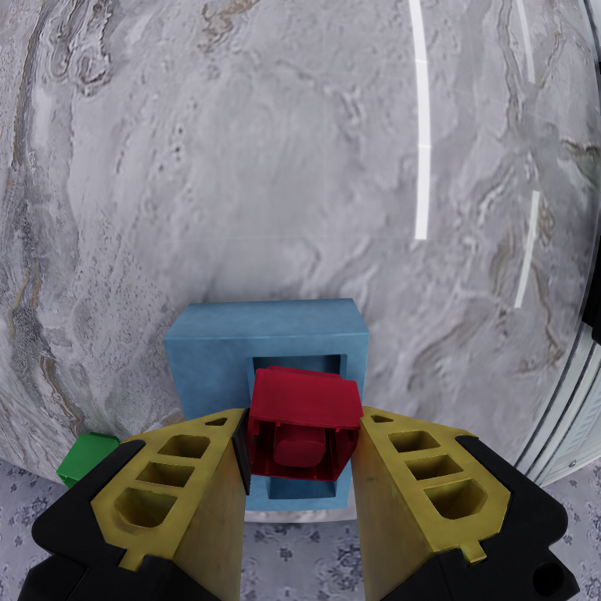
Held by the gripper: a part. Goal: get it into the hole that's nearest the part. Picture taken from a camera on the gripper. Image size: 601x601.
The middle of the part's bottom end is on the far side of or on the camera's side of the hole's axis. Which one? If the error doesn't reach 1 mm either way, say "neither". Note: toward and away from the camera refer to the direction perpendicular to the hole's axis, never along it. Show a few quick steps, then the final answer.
Leading end at (298, 396), hole at (297, 395)
Gap along the axis ≈ 5.2 mm
Pushed straight in, it lands at (298, 388)
Its miss has a component of 7.9 px towards the camera
Scale that way ≈ 2.09 px/mm
Offset = 7.9 / 2.09 = 3.8 mm
=> Camera's side
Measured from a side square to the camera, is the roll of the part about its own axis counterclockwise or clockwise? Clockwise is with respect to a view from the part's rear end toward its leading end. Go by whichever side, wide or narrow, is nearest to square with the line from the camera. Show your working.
Across its leading end, its midline runs from (260, 391) to (335, 401)
Square to the camera, that would run from (260, 396) to (336, 396)
So it's rolled about 11° clockwise
=> Clockwise
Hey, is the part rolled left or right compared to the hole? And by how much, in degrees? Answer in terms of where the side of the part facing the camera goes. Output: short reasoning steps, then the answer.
Across its leading end, its midline runs from (260, 391) to (335, 401)
Matched to the hole, that would run from (260, 397) to (336, 395)
So it's rolled about 12° right
=> Right, 12°
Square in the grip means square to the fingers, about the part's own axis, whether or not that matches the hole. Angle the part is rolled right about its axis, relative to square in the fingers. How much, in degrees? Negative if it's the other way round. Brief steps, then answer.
Across its leading end, its midline runs from (260, 391) to (335, 401)
Square in the fingers, that would run from (260, 396) to (336, 396)
So it's rolled about 11° right
=> 11
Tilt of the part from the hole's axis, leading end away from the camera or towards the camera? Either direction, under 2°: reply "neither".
Towards
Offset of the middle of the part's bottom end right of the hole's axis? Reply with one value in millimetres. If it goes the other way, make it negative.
0.3
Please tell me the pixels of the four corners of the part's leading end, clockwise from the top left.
(265, 363), (345, 374), (326, 423), (257, 415)
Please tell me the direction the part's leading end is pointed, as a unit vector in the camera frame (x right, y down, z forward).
[-0.01, -0.47, 0.88]
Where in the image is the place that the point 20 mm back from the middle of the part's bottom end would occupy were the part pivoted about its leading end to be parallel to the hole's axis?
(299, 438)
